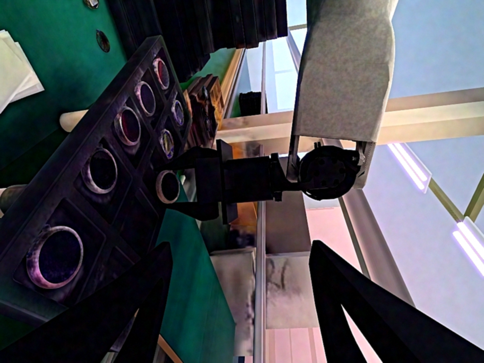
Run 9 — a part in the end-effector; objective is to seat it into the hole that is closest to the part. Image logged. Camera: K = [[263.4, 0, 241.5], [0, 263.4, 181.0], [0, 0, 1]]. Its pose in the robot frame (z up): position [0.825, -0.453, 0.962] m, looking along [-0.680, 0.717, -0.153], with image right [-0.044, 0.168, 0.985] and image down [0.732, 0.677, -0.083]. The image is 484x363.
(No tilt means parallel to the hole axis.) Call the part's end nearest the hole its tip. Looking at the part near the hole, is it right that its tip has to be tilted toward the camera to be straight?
Yes
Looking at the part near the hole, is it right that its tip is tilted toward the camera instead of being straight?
No
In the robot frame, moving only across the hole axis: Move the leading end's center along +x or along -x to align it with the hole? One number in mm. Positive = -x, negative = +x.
12
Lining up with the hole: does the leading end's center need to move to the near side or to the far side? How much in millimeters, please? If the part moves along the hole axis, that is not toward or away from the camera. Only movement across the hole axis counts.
Hard to tell from this view: probably between 5 mm to the near side and 8 mm to the far side. A closer look or another angle would help.
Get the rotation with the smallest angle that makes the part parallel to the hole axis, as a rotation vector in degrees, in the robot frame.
[-9, -8, 0]
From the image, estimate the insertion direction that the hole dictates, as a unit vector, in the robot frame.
[0.00, 0.00, -1.00]
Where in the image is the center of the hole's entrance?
(158, 177)
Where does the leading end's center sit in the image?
(165, 187)
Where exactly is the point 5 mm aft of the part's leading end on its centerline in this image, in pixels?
(168, 186)
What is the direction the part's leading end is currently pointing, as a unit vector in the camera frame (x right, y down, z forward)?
[-0.93, 0.08, 0.36]
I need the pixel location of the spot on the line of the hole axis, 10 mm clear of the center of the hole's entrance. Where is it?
(165, 176)
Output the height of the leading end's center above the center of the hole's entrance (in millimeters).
10
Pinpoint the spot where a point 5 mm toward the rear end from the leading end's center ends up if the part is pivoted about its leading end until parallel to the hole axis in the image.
(169, 186)
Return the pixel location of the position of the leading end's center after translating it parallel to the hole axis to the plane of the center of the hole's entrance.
(159, 187)
